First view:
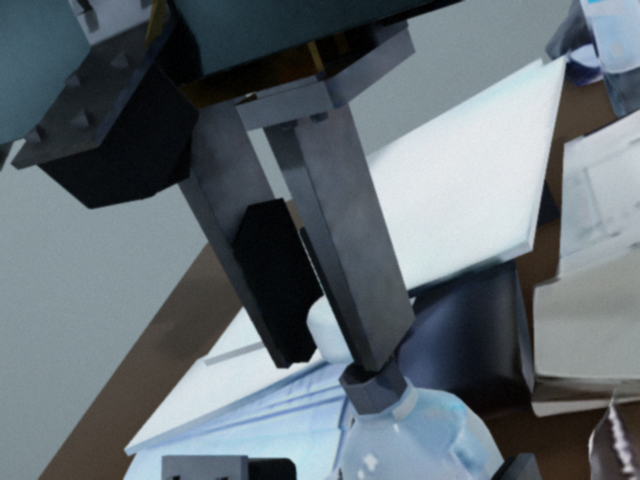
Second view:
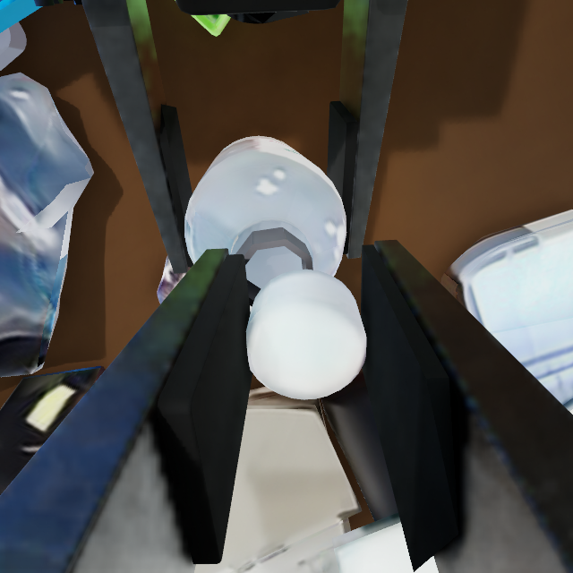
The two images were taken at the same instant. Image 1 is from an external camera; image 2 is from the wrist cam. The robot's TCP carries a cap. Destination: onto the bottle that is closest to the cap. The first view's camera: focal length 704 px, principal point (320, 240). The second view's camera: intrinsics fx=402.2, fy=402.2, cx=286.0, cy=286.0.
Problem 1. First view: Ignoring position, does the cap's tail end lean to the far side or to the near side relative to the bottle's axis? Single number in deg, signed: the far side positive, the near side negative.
-6

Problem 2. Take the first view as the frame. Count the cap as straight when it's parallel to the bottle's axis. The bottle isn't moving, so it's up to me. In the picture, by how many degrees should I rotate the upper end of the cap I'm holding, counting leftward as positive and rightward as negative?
5°

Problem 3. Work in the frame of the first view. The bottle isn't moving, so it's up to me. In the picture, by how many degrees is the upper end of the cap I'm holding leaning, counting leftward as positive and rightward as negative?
-5°

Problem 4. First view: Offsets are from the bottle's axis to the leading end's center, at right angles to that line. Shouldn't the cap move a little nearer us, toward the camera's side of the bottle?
Yes

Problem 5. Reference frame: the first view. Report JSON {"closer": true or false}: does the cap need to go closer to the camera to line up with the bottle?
{"closer": true}
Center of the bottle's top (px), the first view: (365, 368)
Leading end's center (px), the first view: (355, 340)
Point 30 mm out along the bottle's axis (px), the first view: (316, 279)
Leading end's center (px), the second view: (304, 320)
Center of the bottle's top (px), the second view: (275, 279)
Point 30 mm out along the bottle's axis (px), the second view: (291, 361)
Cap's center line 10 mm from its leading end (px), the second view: (305, 345)
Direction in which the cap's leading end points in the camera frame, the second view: [0.03, -0.39, 0.92]
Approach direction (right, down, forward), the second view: [-0.10, -0.40, 0.91]
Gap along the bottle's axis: 5 mm
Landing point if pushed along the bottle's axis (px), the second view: (301, 308)
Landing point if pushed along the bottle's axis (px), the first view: (363, 354)

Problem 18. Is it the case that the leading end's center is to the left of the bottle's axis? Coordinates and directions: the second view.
No
